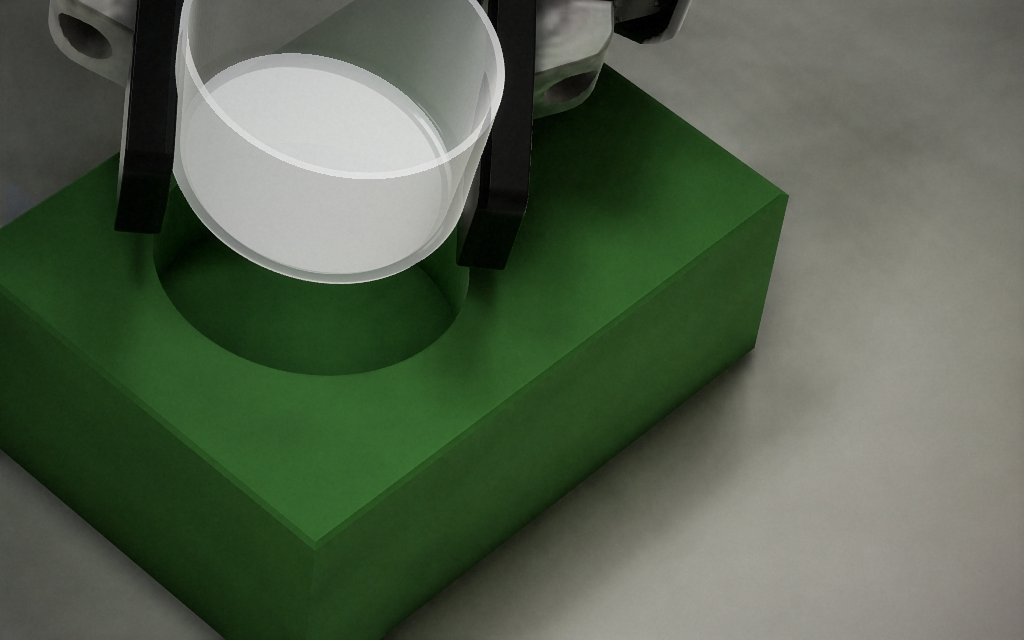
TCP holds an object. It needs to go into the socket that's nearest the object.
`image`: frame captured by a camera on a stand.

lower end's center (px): [314, 170]
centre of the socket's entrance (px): [310, 255]
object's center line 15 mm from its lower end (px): [329, 104]
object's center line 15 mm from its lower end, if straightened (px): [321, 96]
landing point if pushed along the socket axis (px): [310, 220]
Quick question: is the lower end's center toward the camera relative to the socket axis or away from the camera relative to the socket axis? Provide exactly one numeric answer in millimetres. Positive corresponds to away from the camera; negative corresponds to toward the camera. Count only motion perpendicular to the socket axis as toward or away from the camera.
+7
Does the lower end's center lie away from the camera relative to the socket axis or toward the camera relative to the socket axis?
away
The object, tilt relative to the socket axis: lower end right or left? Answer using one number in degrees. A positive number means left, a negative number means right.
+5
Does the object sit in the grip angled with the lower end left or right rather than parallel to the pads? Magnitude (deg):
left, 1°
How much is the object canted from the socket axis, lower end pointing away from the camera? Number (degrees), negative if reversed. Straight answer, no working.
+5
